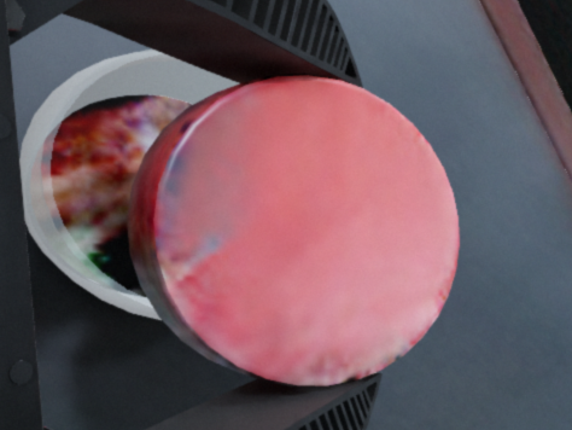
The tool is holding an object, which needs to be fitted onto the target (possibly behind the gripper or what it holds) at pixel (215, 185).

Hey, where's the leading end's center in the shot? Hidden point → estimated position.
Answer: [302, 234]
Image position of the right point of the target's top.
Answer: [350, 191]
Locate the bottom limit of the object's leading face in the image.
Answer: [308, 377]
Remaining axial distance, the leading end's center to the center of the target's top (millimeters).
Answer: Can't tell exactly from nearly end-on: about 0 to 14 mm. A side view would settle it.
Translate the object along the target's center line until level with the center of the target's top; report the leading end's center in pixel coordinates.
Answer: [290, 234]
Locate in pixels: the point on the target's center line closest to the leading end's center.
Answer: [224, 183]
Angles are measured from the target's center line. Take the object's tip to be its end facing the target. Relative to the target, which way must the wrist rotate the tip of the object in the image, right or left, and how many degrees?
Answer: Right, 8 degrees
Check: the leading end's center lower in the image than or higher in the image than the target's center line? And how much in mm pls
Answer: lower, 11.4 mm
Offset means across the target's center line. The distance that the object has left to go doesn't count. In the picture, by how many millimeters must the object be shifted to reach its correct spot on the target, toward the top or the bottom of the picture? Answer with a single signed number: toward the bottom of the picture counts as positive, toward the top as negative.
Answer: -11.4 mm
